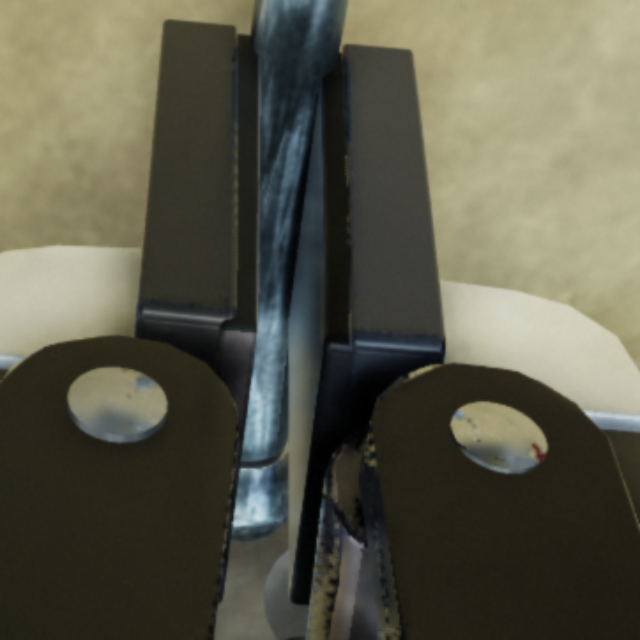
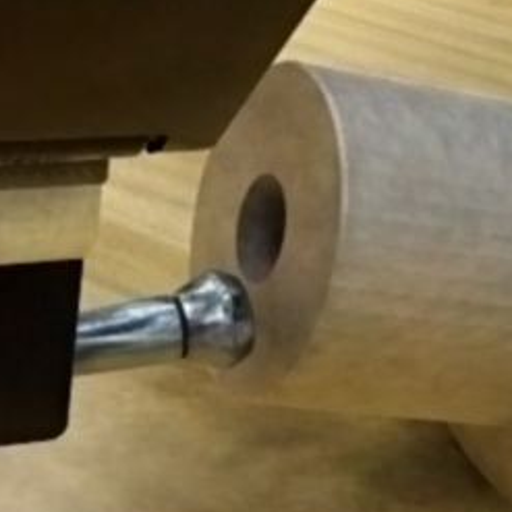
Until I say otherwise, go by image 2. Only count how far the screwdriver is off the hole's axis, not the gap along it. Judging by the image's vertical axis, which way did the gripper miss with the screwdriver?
Down
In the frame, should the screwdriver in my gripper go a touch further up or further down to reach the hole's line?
up
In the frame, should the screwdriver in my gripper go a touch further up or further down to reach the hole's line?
up
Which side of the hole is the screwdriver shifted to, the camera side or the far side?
The camera side, 5 mm.
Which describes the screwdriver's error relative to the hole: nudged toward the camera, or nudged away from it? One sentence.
It's nudged toward the camera.
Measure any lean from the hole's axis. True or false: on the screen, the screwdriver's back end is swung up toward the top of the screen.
False
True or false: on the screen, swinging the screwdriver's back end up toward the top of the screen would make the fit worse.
False
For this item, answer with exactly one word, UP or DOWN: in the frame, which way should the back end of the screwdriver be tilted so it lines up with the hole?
UP
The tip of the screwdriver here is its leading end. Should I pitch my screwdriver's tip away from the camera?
Yes.
